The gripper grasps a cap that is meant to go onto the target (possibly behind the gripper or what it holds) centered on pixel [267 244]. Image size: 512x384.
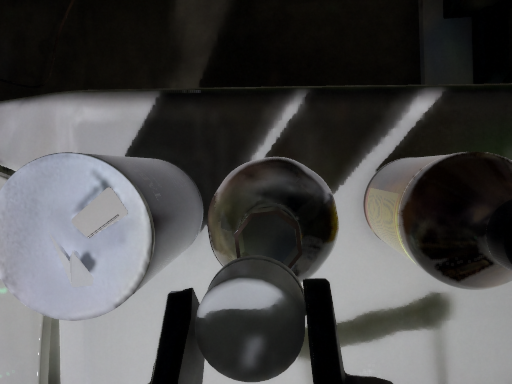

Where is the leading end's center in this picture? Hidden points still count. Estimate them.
(255, 303)
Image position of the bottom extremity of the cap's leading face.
(256, 351)
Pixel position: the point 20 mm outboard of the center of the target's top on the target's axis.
(265, 255)
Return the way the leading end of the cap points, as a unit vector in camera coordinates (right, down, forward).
[0.08, -0.10, 0.99]
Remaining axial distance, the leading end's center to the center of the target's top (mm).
Hard to tell from nearly end-on: probably 21 to 38 mm. A look from the side would settle it.
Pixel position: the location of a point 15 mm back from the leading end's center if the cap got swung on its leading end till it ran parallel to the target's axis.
(252, 320)
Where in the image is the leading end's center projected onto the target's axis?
(264, 258)
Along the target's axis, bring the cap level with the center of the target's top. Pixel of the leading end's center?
(260, 283)
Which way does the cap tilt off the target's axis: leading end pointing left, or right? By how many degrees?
1° right
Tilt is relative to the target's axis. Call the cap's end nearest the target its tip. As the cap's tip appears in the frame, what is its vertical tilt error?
Tip tilted up
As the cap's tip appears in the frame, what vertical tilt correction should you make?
Tip tilted down
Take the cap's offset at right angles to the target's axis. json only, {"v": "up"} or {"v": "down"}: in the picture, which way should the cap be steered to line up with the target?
{"v": "up"}
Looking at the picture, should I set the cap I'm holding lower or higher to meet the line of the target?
higher
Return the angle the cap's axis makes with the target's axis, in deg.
3
